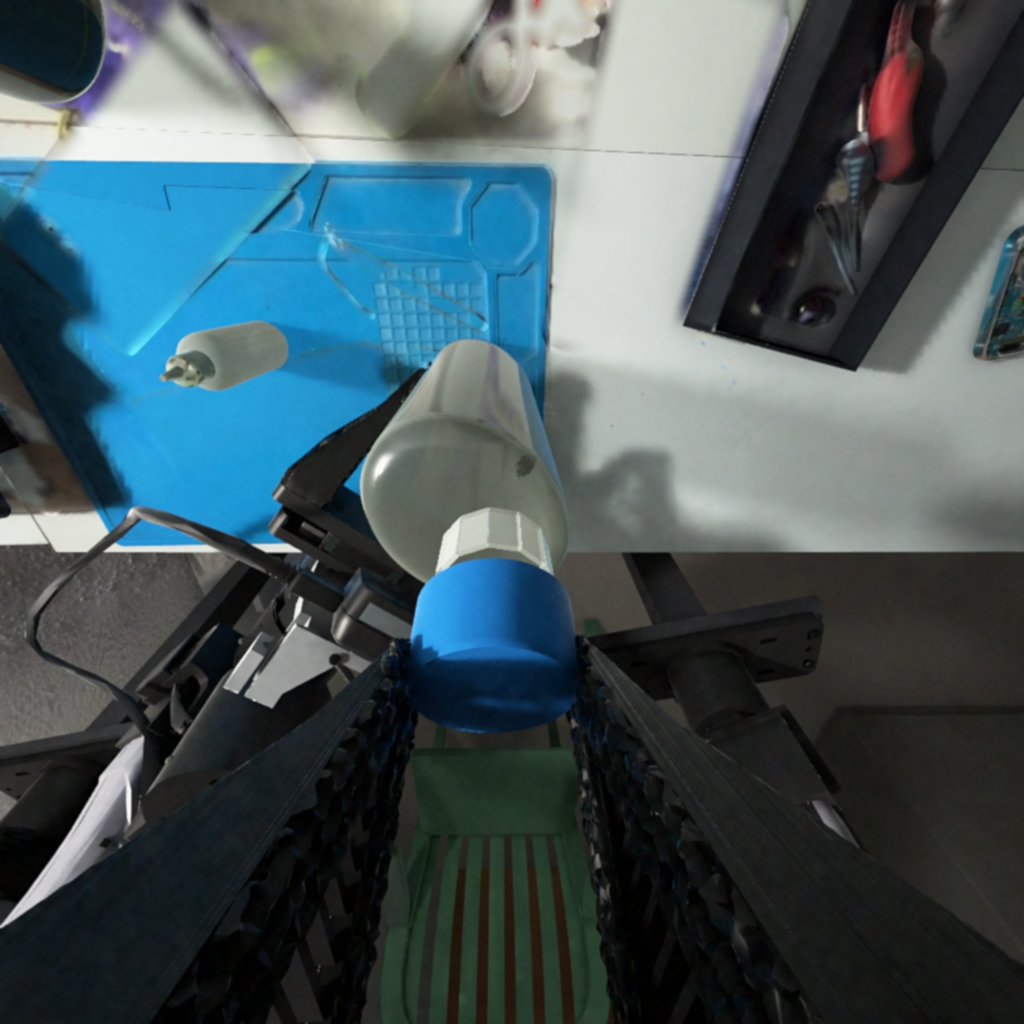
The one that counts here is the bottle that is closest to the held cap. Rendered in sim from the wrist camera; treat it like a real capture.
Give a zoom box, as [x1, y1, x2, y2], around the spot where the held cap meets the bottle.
[360, 510, 650, 800]
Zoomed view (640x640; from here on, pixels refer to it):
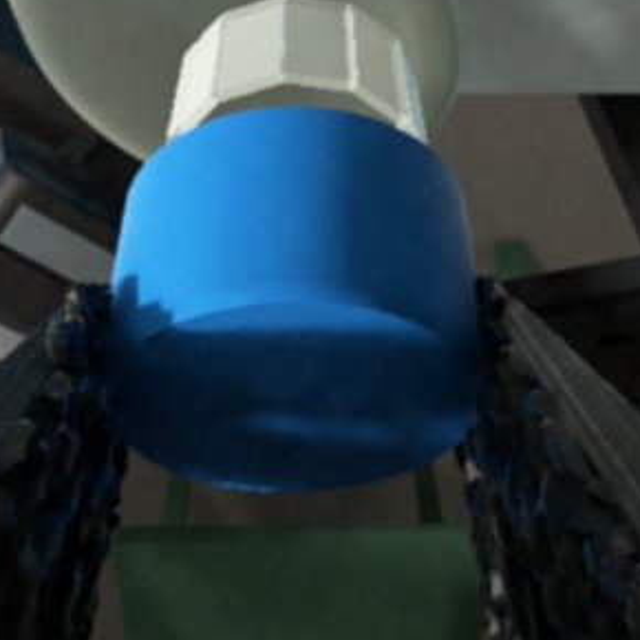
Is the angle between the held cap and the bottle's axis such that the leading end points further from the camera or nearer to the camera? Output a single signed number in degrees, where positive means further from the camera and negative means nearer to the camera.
-10
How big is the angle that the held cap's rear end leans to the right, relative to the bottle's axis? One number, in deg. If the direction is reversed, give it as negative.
0
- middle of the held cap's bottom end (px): (296, 224)
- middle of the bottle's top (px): (296, 185)
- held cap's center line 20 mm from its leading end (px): (295, 394)
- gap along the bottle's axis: 0.66 cm
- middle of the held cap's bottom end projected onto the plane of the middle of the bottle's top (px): (297, 185)
